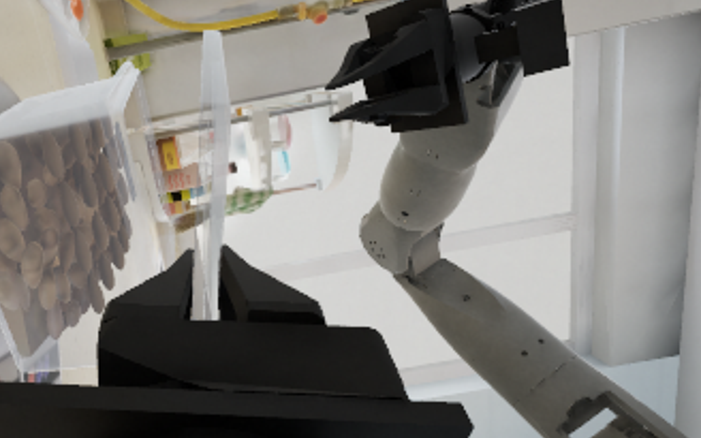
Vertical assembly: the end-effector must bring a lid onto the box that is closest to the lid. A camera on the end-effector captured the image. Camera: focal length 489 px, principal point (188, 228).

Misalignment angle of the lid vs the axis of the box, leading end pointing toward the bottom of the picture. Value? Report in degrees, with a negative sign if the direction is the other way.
-12.8

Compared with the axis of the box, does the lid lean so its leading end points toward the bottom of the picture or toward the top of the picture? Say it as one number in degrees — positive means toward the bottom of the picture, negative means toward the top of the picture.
-12.8

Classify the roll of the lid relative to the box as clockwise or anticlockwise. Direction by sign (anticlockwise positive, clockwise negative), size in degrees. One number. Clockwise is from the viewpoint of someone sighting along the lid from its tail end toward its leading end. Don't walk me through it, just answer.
+7.2

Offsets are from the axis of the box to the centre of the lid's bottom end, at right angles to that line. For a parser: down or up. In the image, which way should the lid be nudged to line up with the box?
down

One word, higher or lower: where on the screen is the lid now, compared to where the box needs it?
higher

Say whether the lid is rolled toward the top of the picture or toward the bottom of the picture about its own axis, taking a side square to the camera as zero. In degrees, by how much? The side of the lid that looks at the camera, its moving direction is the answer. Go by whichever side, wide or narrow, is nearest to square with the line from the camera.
down, 25.6°

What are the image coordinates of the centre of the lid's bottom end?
(197, 180)

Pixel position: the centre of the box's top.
(155, 191)

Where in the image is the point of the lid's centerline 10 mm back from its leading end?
(216, 181)

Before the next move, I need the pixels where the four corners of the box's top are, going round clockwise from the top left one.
(138, 66), (173, 230), (180, 371), (118, 109)

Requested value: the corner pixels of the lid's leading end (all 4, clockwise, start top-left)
(203, 27), (196, 209), (189, 386), (199, 112)

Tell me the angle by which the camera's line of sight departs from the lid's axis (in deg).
90.0°

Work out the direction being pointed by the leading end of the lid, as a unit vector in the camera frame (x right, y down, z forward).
[-1.00, -0.04, 0.02]

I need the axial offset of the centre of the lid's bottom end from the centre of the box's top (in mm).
23.9 mm

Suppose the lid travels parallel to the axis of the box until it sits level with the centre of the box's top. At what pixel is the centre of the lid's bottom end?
(153, 189)
